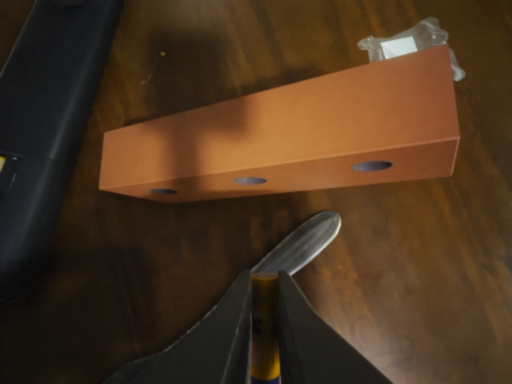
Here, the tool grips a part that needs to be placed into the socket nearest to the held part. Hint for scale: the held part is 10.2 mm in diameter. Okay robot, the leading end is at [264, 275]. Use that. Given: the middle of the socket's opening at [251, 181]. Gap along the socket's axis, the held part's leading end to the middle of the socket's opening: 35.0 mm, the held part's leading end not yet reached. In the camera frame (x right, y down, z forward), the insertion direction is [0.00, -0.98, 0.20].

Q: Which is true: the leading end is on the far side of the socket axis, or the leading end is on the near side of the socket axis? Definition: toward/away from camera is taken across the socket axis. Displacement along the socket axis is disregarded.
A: Near side
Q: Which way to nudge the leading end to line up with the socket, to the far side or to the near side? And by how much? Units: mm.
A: Far side, 5.6 mm
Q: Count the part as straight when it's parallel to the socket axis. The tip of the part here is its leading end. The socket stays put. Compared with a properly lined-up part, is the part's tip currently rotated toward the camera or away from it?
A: The tip is rotated 9.9° toward the camera.
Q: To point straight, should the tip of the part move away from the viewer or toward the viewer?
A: away
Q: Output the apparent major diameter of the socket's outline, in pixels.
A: 31 px
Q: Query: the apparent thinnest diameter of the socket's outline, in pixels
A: 7 px
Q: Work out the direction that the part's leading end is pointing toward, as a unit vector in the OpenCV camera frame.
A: [0.00, -1.00, 0.02]
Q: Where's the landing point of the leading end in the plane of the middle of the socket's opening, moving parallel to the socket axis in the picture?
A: [264, 177]
